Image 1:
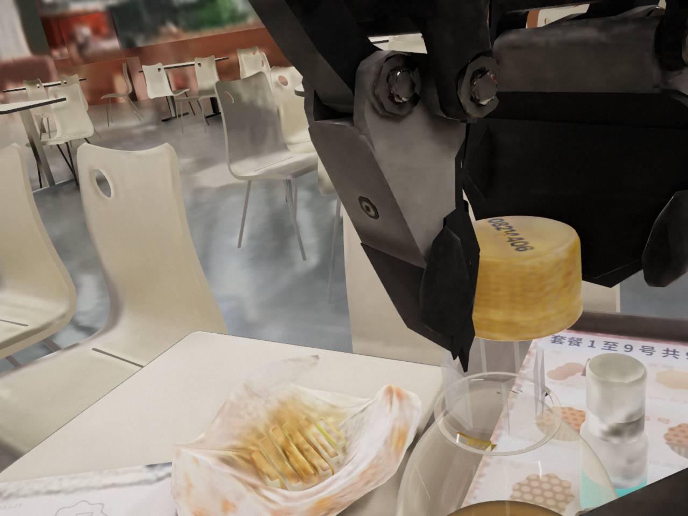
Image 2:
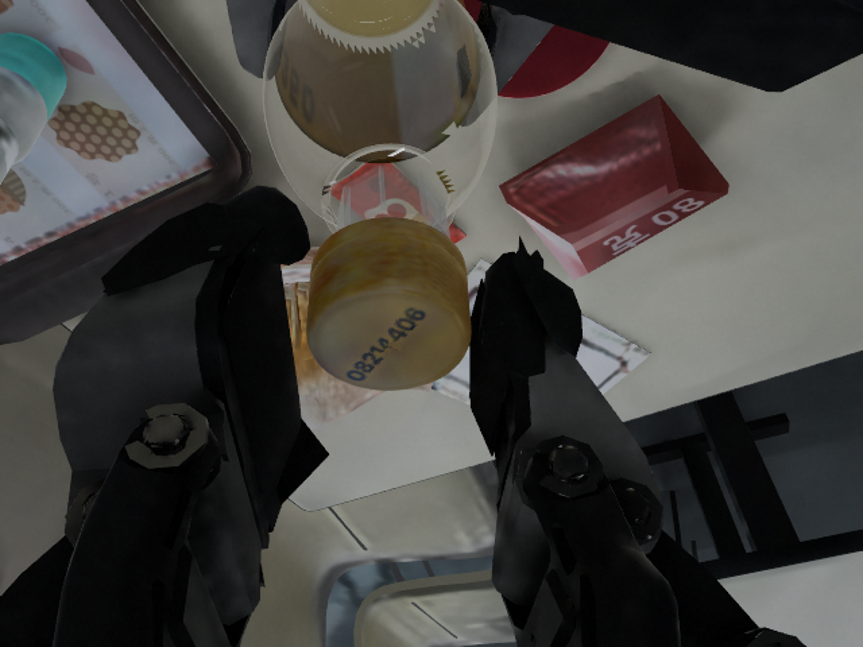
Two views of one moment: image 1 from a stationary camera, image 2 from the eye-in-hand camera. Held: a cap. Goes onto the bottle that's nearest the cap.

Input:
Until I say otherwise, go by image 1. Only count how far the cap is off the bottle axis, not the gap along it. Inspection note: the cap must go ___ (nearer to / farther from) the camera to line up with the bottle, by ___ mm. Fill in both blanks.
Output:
Farther from, 2.4 mm
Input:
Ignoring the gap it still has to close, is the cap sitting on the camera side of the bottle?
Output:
Yes
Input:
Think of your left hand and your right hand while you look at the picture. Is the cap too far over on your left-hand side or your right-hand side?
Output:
It's too far over on the right-hand side.
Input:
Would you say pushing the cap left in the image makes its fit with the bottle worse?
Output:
No
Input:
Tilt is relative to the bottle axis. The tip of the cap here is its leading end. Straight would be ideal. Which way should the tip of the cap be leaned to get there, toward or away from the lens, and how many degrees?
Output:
Away from the lens, 3°
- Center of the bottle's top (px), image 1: (492,355)
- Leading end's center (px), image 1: (510,309)
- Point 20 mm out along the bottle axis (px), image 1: (486,279)
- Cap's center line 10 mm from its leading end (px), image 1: (508,266)
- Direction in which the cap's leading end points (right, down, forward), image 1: [0.15, 0.93, 0.35]
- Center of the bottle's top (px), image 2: (393,249)
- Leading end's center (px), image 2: (389,275)
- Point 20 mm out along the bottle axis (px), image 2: (398,318)
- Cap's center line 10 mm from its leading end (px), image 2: (389,315)
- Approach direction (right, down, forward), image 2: [-0.08, -0.72, 0.69]
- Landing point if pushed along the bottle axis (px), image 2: (386,230)
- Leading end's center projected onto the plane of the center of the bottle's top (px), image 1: (513,361)
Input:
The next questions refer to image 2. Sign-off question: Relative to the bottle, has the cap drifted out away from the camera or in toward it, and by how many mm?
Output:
In toward the camera, 5.2 mm
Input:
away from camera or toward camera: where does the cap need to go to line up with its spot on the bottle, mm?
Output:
away from camera, 5.2 mm
